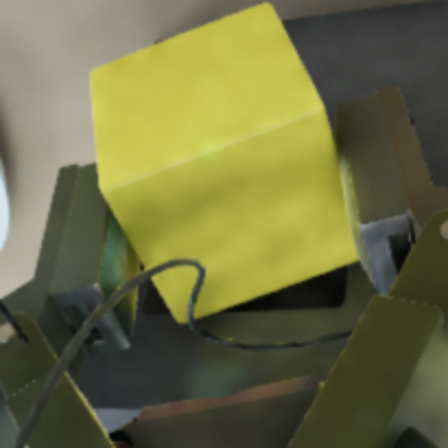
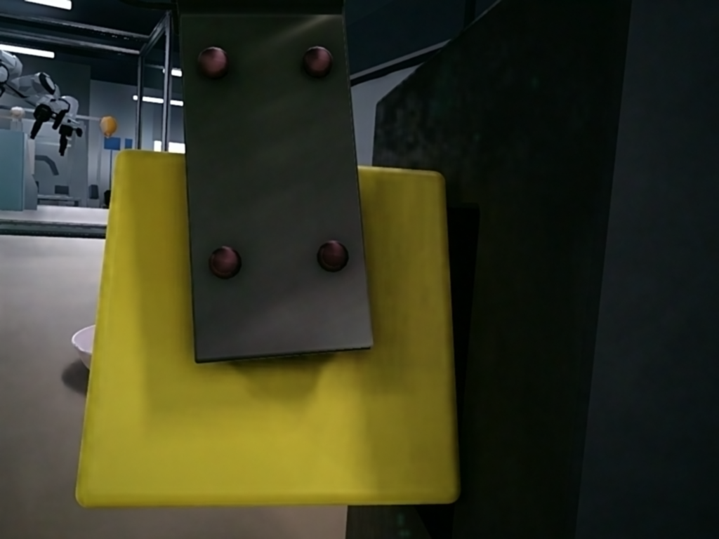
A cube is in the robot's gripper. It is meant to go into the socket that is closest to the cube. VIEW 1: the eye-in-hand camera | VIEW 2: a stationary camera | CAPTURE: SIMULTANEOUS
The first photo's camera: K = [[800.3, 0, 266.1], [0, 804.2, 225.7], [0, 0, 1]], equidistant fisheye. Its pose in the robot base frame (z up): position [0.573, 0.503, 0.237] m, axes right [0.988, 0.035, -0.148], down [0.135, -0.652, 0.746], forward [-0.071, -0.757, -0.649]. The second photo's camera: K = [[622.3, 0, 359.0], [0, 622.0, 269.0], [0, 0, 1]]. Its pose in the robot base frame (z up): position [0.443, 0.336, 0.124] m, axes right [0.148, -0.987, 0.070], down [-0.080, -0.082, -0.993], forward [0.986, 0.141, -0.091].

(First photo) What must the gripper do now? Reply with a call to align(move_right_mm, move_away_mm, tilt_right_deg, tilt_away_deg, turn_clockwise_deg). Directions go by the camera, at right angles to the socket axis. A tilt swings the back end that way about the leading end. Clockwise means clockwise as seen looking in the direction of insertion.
align(0.4, -0.4, 0, 0, 22)
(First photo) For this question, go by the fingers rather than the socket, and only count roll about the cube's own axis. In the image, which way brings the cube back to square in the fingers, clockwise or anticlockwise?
clockwise
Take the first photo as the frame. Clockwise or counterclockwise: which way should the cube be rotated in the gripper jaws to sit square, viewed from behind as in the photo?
Clockwise
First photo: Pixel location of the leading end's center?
[252, 229]
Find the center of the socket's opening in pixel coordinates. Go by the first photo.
[254, 230]
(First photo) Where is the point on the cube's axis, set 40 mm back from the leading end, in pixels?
[204, 114]
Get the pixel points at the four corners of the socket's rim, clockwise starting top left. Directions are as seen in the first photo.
[183, 170], [359, 152], [343, 307], [140, 315]
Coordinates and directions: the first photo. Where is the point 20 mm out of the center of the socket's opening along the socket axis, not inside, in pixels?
[231, 177]
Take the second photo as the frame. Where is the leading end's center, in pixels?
[414, 350]
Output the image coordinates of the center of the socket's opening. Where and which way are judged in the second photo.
[416, 348]
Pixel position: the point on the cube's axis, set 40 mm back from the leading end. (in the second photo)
[185, 344]
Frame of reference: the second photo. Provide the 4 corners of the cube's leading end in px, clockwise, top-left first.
[450, 168], [466, 504], [386, 487], [384, 262]
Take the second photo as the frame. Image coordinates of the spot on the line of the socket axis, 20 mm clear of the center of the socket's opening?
[306, 345]
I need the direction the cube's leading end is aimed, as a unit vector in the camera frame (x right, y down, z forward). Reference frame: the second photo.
[0.99, 0.05, 0.16]
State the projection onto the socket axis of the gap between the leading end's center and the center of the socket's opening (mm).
1 mm
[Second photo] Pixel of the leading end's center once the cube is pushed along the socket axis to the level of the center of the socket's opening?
[416, 350]
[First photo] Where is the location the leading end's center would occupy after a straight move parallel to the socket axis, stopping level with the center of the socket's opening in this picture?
[252, 230]
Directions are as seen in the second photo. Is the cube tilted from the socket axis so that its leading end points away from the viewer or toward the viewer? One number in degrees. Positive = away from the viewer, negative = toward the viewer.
0
